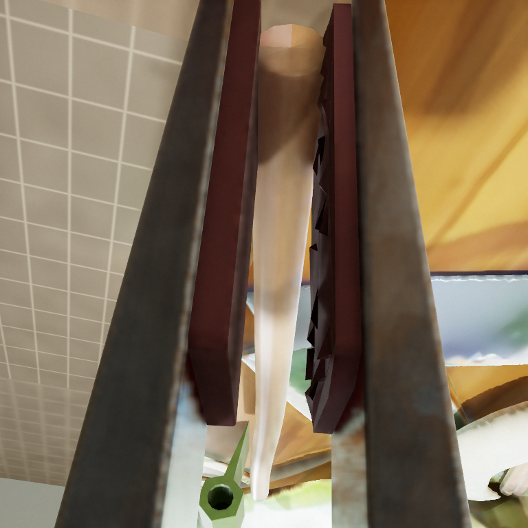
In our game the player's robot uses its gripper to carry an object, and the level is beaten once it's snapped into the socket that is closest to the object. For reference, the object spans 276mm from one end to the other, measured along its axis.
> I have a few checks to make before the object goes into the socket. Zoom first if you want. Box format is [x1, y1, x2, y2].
[170, 358, 340, 528]
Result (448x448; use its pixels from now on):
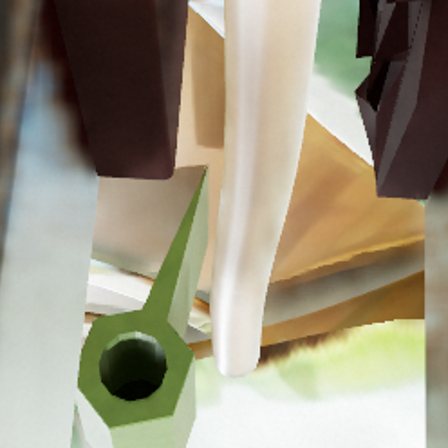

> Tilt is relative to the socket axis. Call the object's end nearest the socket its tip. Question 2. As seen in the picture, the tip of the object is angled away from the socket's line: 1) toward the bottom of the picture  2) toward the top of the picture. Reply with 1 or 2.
2

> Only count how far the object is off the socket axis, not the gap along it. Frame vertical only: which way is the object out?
Toward the bottom

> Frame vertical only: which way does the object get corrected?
Toward the top

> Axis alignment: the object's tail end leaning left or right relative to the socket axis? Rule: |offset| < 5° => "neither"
neither

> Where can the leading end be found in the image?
(236, 353)

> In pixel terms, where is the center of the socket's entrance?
(132, 365)

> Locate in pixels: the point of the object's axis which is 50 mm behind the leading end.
(239, 298)

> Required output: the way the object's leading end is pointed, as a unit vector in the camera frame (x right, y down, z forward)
[-0.02, 0.51, 0.86]

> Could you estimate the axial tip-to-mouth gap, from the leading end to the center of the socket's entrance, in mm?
23 mm

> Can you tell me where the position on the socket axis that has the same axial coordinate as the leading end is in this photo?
(128, 332)

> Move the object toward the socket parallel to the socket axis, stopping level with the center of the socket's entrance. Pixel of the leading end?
(234, 386)

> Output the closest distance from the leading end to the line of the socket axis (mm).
21 mm
